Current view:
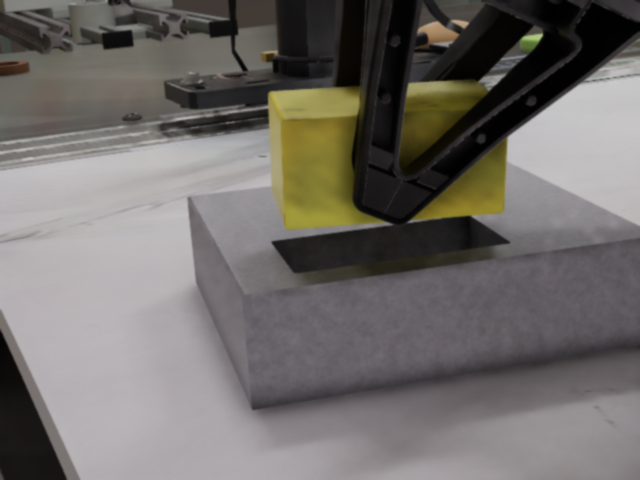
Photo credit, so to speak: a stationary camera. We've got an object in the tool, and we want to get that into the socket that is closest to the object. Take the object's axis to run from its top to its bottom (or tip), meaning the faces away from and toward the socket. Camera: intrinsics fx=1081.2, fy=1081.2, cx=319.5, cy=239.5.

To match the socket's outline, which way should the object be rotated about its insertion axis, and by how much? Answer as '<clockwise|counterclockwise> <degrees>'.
counterclockwise 5.0

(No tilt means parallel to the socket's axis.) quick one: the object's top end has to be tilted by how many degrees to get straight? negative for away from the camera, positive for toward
-5.5°

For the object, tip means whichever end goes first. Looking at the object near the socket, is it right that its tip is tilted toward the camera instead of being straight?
No

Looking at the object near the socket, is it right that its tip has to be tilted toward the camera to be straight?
Yes

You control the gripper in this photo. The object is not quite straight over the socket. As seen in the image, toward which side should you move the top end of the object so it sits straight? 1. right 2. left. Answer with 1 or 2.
2

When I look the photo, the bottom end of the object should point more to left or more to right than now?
right

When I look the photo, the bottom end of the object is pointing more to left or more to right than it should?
left

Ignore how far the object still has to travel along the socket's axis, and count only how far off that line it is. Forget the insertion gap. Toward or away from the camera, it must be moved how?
Toward the camera

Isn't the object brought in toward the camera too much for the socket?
No
